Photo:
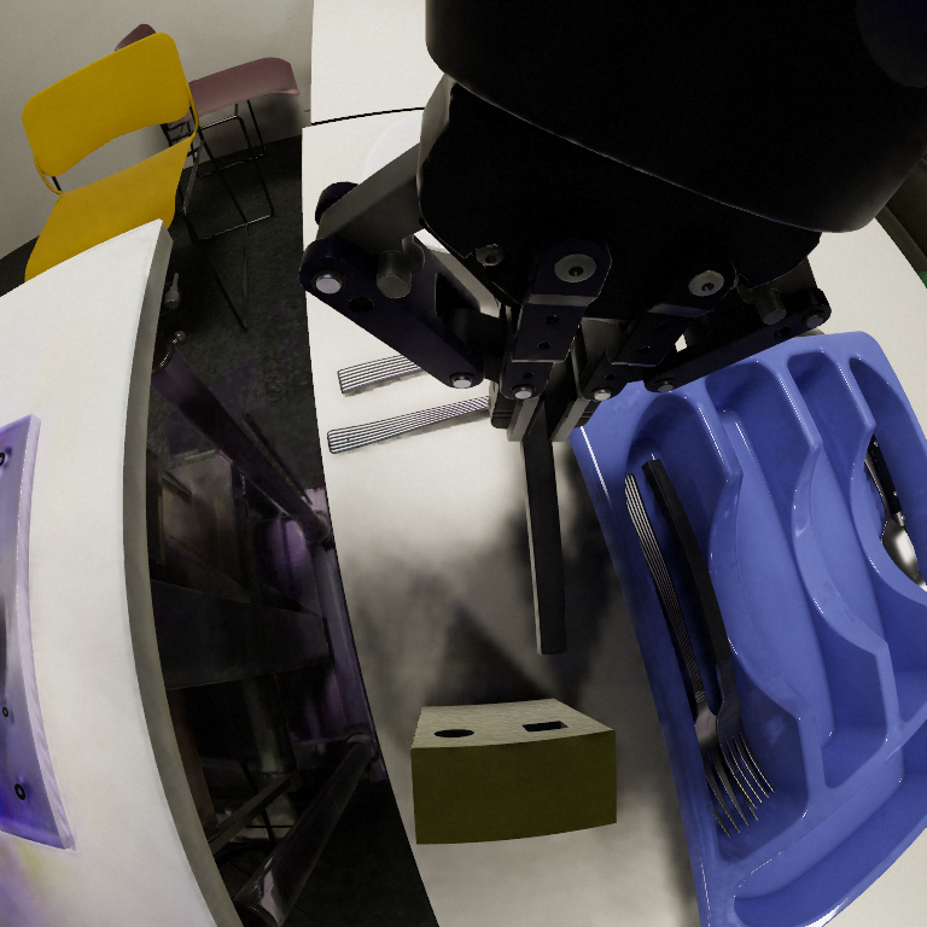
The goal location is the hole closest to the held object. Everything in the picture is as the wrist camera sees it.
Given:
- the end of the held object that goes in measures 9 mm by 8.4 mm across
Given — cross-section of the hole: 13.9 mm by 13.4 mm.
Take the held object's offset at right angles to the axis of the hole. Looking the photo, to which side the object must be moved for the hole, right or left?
Left
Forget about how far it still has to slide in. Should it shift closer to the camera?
No
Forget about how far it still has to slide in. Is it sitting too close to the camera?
Yes
